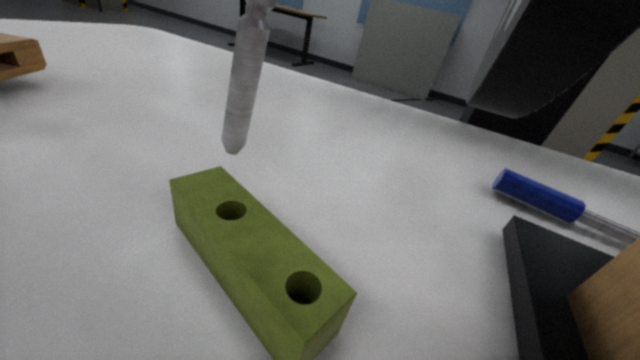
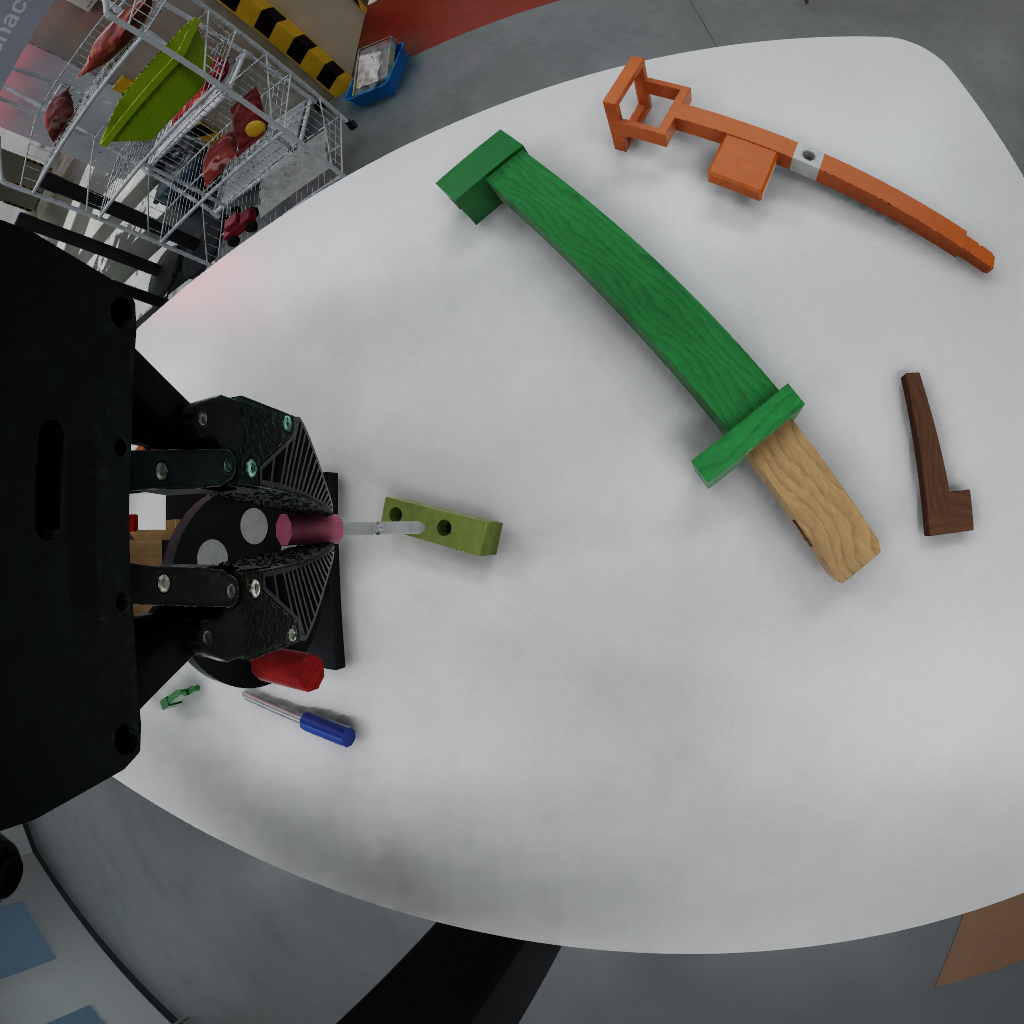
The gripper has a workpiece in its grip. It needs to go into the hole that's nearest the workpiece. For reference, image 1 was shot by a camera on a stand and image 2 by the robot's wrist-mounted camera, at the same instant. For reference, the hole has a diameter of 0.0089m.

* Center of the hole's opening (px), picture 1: (231, 210)
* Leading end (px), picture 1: (231, 151)
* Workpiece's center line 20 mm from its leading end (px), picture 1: (245, 76)
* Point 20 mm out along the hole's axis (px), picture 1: (231, 152)
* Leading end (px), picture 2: (423, 527)
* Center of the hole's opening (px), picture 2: (444, 527)
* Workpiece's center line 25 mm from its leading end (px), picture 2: (386, 528)
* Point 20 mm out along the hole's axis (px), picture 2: (423, 527)
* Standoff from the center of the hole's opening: 20 mm
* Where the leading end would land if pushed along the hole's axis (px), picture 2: (443, 527)
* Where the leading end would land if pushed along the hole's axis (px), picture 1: (231, 210)
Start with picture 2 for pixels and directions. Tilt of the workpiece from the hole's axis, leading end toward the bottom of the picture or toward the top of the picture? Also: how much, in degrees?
Up, 1°
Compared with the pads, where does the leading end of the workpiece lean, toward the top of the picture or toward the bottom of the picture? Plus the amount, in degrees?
0°
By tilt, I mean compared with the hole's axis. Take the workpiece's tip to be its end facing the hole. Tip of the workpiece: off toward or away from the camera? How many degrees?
Toward, 10°
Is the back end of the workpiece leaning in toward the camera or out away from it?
away
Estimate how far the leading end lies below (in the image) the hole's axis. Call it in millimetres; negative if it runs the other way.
0
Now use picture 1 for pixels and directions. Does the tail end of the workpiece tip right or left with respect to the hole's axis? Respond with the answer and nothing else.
Right
